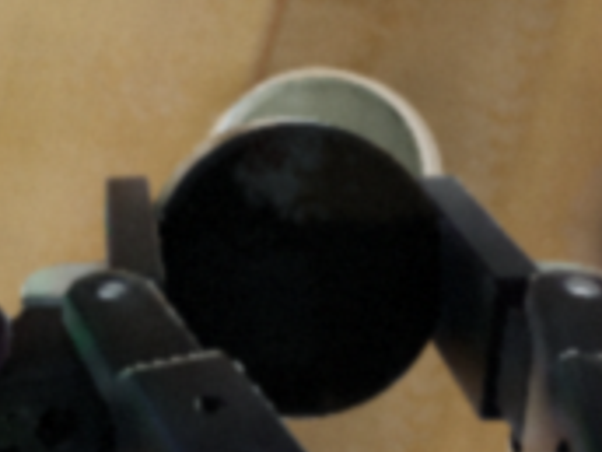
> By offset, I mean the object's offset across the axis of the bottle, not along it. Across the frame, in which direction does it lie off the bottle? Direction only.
left
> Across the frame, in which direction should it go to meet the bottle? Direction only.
right
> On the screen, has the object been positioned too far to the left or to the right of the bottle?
It has been positioned too far to the left.
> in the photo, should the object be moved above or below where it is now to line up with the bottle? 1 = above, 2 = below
1
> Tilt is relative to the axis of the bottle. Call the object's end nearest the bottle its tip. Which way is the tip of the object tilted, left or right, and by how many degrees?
Left, 6 degrees
